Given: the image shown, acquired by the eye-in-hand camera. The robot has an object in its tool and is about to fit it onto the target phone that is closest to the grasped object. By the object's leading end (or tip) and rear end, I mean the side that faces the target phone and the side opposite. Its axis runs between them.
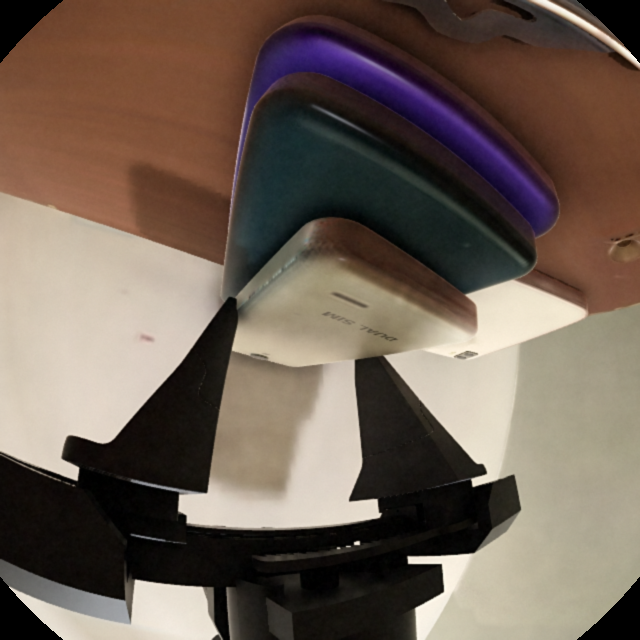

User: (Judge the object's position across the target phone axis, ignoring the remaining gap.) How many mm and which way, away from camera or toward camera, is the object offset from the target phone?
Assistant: 18.6 mm away from the camera.
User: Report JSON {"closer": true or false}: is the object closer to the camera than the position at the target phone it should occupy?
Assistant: {"closer": false}
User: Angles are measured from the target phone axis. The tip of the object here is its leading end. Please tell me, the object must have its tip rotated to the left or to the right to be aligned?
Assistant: To the right.
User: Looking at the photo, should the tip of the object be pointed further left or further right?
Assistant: It should be pointed further right.
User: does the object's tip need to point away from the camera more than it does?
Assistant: no
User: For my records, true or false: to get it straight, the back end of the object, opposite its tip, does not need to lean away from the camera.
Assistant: False
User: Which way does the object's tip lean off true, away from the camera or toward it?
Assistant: Away
